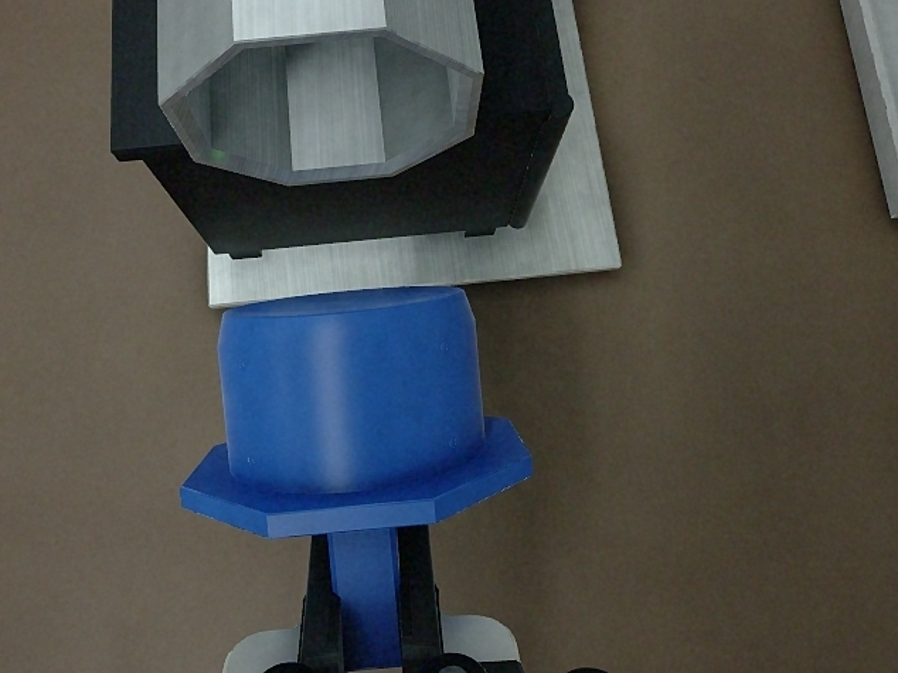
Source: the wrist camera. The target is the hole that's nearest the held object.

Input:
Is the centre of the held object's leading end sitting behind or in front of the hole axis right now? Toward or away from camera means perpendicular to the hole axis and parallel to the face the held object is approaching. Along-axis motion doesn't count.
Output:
behind
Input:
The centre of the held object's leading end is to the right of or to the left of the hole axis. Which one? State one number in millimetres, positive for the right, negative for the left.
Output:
0
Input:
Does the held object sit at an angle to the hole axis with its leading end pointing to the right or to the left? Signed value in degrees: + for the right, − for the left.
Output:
-1
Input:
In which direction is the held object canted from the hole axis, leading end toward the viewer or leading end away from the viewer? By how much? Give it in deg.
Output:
toward, 20°
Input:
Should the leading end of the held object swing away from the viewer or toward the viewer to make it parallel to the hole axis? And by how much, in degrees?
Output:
away, 20°
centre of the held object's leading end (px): [344, 299]
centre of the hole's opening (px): [328, 121]
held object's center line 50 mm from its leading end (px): [368, 556]
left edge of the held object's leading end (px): [222, 311]
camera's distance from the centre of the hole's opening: 15.5 cm
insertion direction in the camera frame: [-0.10, -0.95, 0.29]
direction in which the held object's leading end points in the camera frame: [-0.09, -0.99, -0.05]
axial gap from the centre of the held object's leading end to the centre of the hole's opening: 33 mm
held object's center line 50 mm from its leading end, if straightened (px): [366, 580]
